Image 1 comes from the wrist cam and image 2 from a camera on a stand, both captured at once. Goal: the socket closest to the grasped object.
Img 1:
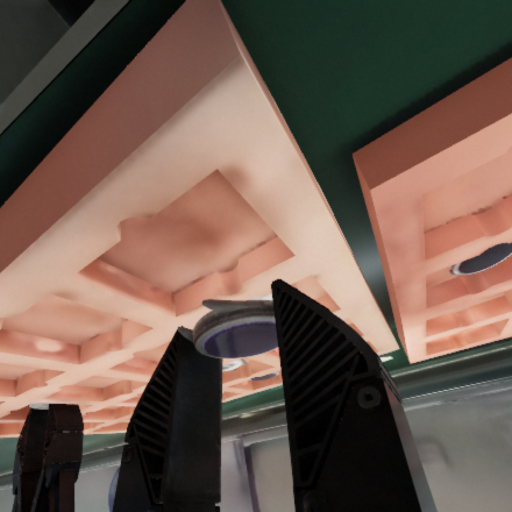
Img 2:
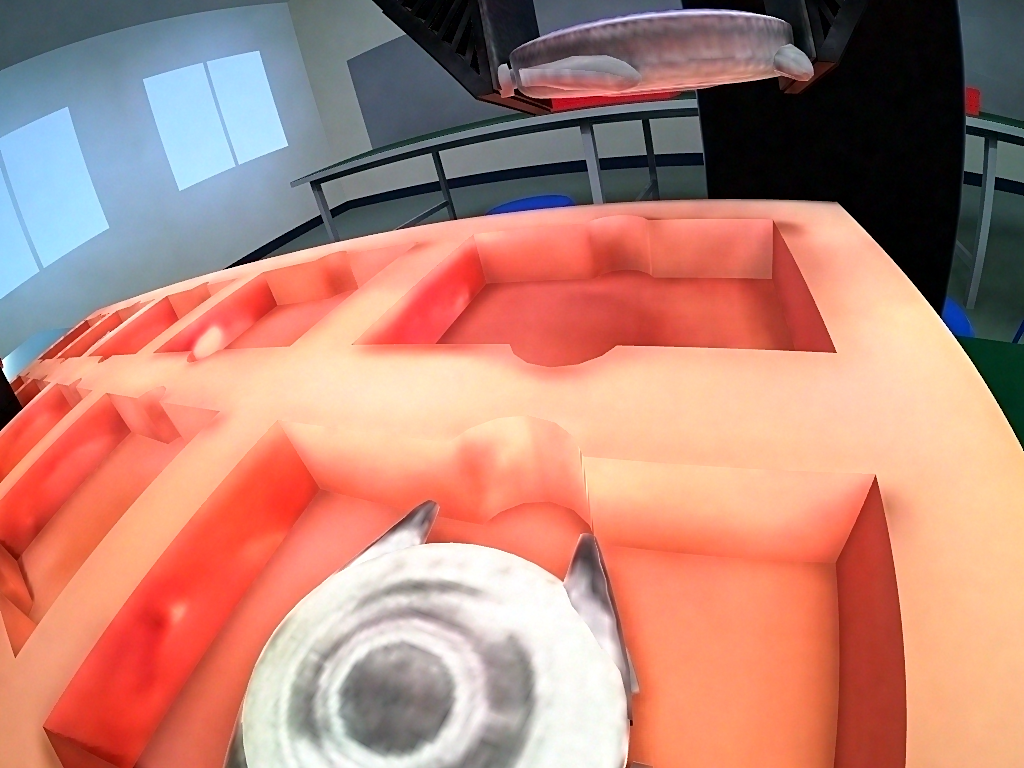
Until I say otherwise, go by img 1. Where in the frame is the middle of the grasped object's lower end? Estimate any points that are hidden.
(243, 320)
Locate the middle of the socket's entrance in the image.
(189, 265)
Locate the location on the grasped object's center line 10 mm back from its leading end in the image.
(247, 342)
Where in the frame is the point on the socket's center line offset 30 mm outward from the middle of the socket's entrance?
(195, 323)
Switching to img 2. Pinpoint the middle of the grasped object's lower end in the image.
(659, 90)
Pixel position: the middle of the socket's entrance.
(592, 267)
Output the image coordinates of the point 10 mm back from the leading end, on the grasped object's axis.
(647, 28)
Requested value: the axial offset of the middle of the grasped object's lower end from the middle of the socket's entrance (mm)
32.7 mm
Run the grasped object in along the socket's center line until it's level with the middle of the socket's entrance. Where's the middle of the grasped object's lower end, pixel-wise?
(680, 284)
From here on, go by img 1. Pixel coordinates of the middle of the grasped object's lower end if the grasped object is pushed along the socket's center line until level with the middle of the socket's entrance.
(232, 256)
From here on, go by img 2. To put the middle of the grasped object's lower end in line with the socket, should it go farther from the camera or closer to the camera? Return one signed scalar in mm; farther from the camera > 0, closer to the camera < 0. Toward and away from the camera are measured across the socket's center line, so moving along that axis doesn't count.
11.7
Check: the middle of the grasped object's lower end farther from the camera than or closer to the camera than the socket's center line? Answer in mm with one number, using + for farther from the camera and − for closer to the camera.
-11.7
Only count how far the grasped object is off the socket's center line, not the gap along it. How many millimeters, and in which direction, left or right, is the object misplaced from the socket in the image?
15.9 mm, right
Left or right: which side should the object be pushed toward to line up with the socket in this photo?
left
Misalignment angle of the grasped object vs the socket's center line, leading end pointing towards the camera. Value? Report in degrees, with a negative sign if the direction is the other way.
-0.3
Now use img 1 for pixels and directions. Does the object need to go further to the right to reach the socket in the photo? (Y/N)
N
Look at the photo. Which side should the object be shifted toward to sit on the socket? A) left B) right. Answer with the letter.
A
